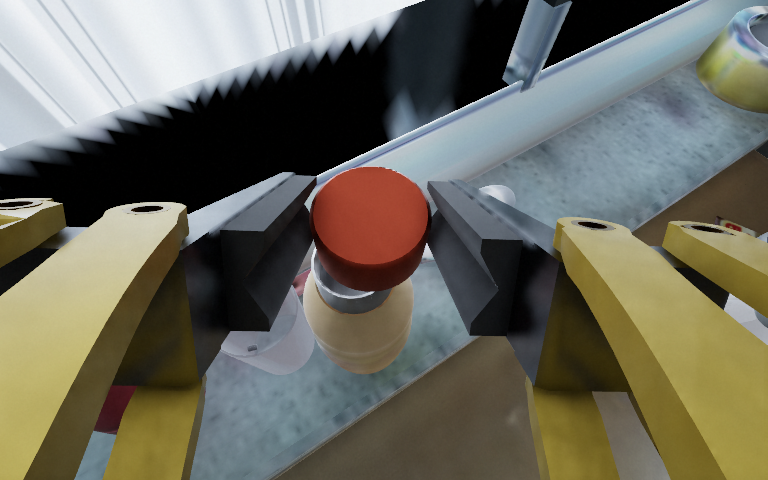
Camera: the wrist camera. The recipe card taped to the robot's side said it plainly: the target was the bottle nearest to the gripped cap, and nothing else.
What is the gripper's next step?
Move the gripped cap 7.7 mm left and 3.2 mm farther from the camera. Then guide it straight on.
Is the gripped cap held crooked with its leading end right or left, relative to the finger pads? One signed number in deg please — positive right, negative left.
1
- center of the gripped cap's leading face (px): (370, 240)
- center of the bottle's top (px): (353, 260)
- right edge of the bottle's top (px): (395, 256)
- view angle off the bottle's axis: 25°
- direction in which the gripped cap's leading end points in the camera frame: [-0.03, 0.46, 0.88]
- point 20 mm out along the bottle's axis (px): (350, 238)
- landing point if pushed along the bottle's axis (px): (371, 265)
